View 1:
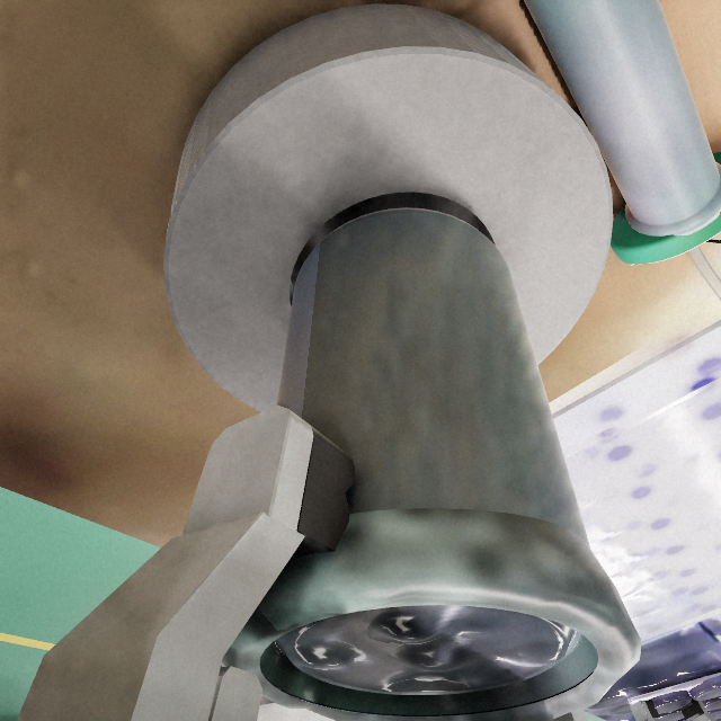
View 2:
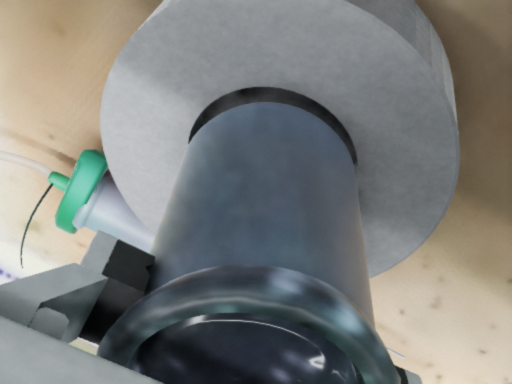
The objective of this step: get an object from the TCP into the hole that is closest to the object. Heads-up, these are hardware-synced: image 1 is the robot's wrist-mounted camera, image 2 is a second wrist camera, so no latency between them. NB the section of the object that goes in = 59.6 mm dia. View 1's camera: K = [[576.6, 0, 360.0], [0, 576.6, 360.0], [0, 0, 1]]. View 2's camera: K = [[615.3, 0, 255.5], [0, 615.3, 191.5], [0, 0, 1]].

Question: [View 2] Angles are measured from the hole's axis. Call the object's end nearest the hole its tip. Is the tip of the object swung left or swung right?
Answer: It's swung left.
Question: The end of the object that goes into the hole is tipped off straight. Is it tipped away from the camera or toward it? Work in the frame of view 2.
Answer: away
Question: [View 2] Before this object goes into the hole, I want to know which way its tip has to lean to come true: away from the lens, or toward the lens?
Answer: Toward the lens
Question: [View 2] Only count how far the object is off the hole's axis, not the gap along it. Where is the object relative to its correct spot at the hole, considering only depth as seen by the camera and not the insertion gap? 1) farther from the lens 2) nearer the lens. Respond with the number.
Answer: 1
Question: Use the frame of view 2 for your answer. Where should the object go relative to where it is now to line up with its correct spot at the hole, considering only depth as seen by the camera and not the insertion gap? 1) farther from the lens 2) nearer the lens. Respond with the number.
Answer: 2
